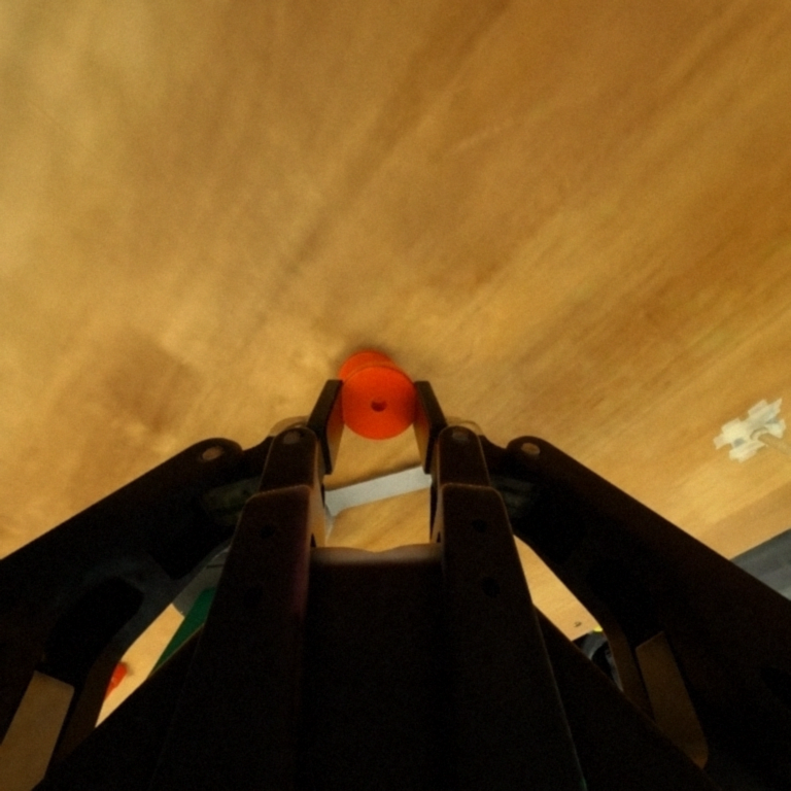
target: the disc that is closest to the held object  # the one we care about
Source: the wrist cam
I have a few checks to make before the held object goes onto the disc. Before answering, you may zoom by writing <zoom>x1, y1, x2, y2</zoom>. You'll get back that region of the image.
<zoom>310, 320, 470, 480</zoom>
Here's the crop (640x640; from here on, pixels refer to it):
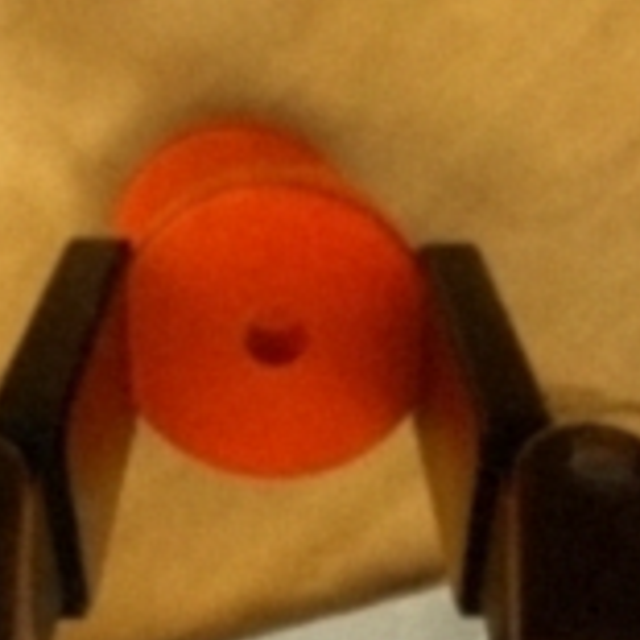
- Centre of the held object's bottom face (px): x=276, y=308
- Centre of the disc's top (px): x=237, y=249
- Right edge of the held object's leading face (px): x=423, y=323
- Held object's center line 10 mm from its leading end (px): x=276, y=341
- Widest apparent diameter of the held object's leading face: 300 px
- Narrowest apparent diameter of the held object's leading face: 277 px
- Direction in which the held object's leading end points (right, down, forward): [-0.06, -0.36, 0.93]
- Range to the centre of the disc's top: 14.1 cm
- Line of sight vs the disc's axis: 18°
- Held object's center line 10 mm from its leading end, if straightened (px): x=275, y=341
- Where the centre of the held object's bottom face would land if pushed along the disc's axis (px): x=279, y=242

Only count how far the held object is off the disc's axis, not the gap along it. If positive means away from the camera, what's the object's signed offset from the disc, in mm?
-1.8 mm

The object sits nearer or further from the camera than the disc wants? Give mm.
Nearer, 1.8 mm.
